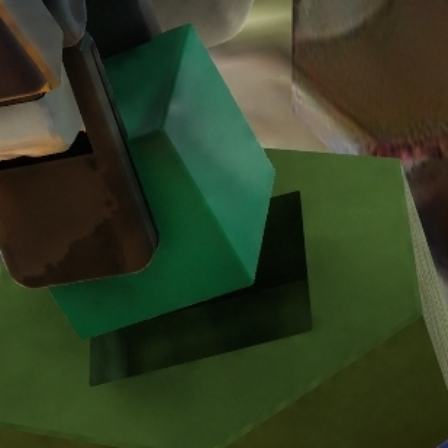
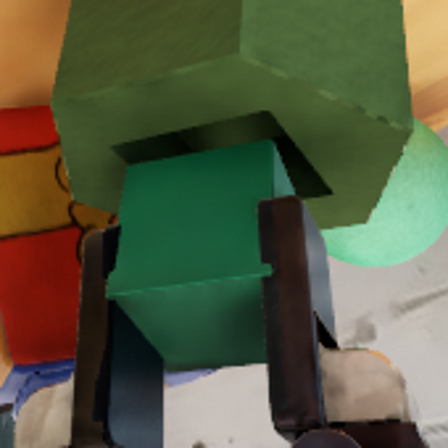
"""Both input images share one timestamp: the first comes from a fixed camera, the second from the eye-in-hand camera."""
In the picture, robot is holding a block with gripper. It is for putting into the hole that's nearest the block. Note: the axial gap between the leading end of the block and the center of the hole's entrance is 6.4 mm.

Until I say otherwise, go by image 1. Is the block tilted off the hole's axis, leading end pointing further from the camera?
no

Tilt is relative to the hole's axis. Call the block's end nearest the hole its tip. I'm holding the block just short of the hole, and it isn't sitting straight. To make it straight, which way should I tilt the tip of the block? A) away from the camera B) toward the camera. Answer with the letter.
A

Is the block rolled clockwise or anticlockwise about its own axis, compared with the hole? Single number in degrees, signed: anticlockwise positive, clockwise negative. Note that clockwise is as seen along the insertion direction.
-8

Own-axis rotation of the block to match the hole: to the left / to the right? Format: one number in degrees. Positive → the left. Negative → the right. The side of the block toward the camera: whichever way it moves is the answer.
-8

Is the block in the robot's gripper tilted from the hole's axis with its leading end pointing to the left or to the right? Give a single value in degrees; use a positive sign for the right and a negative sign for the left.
8

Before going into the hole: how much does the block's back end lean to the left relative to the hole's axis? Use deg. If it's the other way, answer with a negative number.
8
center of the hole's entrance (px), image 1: [197, 285]
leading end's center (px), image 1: [180, 255]
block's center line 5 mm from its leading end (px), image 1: [165, 230]
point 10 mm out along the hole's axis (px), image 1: [177, 236]
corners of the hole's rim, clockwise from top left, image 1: [92, 245], [300, 189], [312, 330], [88, 387]
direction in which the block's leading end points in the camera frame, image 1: [0.46, 0.74, 0.48]
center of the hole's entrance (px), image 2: [225, 171]
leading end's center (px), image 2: [221, 197]
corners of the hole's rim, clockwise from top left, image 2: [107, 146], [268, 109], [334, 194], [191, 219]
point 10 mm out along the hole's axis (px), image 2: [222, 215]
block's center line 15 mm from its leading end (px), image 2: [218, 261]
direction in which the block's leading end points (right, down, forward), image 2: [0.07, -0.73, 0.68]
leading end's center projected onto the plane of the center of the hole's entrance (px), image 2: [223, 169]
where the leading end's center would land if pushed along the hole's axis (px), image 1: [193, 287]
